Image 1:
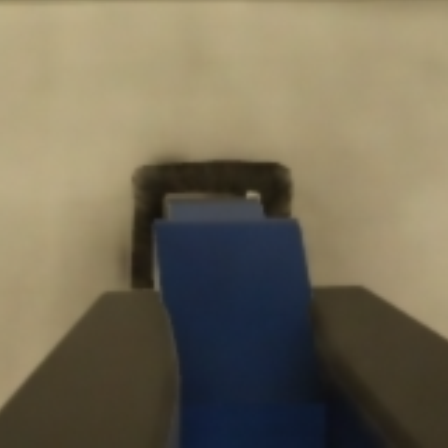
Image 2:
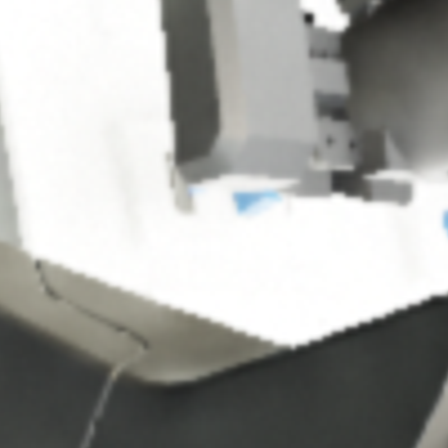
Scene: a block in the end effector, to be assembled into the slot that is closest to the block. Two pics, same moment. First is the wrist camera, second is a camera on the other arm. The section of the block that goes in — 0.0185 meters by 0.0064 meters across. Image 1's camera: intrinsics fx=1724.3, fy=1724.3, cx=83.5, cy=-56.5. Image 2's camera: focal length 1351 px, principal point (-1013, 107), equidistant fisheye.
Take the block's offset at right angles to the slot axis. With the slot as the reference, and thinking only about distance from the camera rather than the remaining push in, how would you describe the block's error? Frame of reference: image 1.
Closer to the camera than the target
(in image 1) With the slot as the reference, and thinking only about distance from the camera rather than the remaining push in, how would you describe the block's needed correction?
Further from the camera
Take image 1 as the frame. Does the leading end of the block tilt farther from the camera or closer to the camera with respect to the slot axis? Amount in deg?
3 deg closer
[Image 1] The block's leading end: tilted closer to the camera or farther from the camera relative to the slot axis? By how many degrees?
3 deg closer
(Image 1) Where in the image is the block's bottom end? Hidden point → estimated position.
(213, 323)
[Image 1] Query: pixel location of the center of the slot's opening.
(212, 318)
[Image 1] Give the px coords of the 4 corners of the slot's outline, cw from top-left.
(161, 192), (261, 191), (262, 443), (163, 444)
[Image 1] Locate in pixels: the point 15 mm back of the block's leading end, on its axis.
(232, 406)
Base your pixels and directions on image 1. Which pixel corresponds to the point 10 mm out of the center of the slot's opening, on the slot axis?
(223, 358)
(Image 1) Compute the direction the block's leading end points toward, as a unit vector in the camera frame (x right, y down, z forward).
[-0.01, -0.13, 0.99]
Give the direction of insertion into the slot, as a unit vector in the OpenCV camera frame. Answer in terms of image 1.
[-0.01, -0.06, 1.00]
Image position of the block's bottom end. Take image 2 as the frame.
(191, 170)
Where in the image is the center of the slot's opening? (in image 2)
(180, 183)
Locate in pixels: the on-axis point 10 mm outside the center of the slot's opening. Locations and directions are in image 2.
(197, 172)
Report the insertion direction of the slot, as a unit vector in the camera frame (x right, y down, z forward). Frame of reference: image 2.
[0.08, 0.43, 0.90]
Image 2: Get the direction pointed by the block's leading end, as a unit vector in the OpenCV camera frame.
[0.09, 0.37, 0.92]
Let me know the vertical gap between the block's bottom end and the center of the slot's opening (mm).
8
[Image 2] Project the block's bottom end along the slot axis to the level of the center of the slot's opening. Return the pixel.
(179, 178)
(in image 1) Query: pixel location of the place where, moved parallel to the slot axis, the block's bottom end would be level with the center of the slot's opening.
(205, 295)
